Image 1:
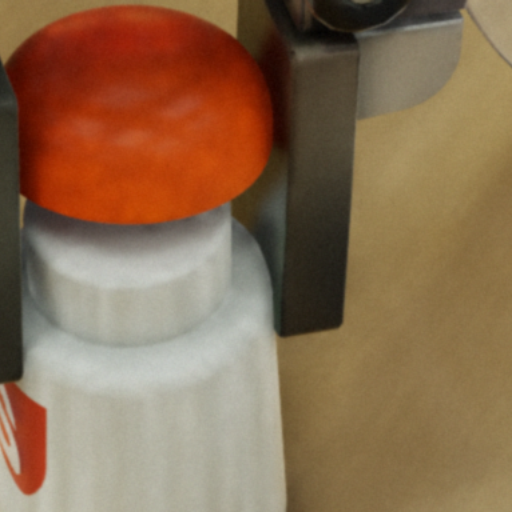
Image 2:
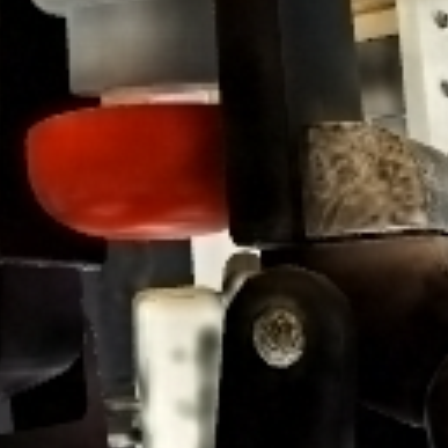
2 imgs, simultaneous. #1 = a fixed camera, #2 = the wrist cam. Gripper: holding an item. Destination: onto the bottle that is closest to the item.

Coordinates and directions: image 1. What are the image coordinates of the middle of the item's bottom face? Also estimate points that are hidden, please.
(130, 144)
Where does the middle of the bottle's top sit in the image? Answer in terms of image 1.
(126, 208)
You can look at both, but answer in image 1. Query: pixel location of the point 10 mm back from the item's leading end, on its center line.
(130, 63)
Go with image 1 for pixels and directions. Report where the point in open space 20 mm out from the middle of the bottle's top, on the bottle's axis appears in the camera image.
(118, 66)
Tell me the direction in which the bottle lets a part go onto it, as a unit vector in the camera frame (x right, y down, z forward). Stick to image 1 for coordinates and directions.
[0.05, 0.62, 0.78]
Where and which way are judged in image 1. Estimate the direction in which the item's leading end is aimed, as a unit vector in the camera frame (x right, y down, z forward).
[0.01, 0.74, 0.67]
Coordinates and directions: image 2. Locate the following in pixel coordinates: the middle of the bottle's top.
(161, 90)
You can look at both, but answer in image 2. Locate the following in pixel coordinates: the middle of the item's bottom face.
(156, 128)
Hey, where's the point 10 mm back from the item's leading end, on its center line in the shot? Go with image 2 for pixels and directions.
(159, 217)
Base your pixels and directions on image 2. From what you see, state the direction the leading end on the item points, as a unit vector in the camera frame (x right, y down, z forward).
[-0.04, -0.94, 0.34]
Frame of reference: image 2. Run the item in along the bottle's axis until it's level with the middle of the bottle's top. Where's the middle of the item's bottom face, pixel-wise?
(154, 88)
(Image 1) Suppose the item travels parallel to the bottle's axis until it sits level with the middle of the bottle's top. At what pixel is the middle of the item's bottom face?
(132, 175)
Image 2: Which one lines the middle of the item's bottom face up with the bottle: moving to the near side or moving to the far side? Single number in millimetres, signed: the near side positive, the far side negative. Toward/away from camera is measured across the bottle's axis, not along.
-4.8
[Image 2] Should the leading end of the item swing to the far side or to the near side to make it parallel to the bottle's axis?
near side
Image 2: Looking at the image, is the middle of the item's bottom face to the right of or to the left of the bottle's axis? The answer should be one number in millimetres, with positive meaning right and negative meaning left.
-0.8
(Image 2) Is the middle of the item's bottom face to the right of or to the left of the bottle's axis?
left
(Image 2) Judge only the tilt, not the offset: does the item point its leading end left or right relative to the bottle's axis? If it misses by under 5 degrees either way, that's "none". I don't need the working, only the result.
none
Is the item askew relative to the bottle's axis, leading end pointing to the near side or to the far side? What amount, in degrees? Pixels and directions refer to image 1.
9 degrees to the near side
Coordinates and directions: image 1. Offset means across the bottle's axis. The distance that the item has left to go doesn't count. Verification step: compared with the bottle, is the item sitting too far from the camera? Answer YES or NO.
YES
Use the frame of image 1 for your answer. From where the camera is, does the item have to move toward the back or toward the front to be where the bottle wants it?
front
